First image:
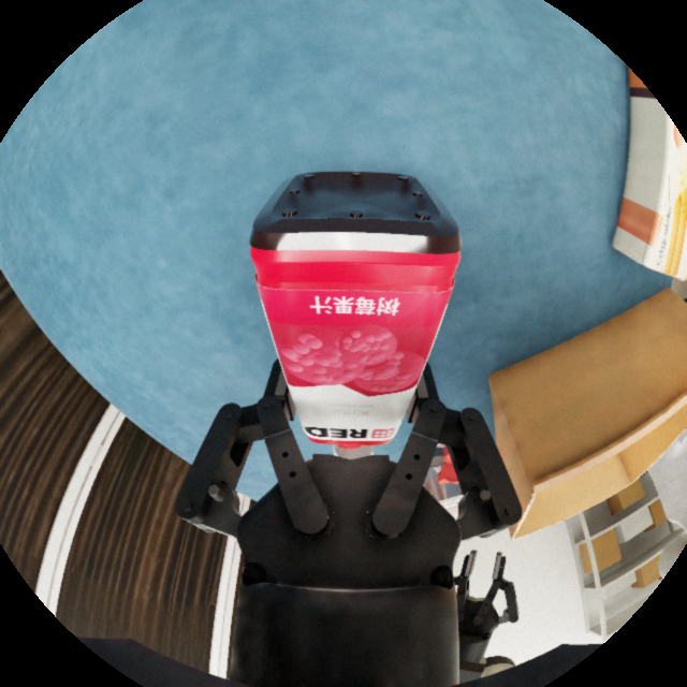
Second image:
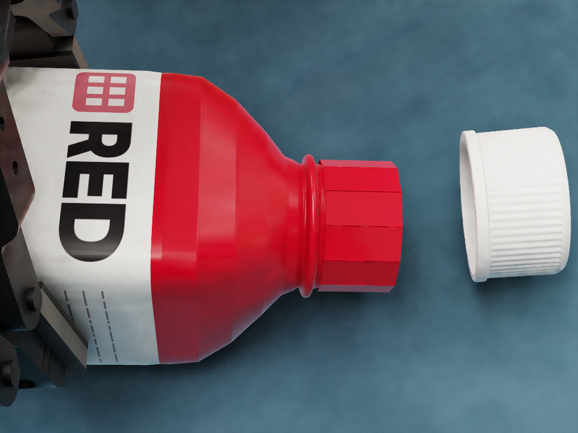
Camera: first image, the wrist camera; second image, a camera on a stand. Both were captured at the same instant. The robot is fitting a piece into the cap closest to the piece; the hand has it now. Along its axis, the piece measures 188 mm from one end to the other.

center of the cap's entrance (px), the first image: (354, 442)
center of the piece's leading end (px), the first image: (349, 430)
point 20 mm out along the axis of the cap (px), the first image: (354, 431)
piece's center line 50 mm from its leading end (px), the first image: (350, 404)
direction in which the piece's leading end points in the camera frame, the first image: [0.01, 0.64, 0.77]
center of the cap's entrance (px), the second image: (467, 207)
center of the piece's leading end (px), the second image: (390, 226)
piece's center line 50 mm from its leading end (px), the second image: (193, 223)
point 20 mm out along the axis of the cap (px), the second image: (389, 213)
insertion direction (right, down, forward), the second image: [0.99, -0.08, -0.09]
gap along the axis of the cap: 20.0 mm
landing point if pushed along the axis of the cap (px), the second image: (469, 220)
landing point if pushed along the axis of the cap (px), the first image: (349, 442)
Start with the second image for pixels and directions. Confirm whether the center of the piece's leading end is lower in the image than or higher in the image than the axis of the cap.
lower
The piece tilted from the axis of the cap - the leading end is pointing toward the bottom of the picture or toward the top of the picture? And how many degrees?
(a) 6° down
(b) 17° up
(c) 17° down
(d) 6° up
a
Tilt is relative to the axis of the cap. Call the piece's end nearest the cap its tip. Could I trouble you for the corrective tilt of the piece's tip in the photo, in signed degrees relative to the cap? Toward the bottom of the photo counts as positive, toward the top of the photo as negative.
-6°
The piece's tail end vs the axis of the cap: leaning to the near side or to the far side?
near side
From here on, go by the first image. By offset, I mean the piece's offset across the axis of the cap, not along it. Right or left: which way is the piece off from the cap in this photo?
It's off to the left.
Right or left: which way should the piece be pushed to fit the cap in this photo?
It should be pushed to the right.
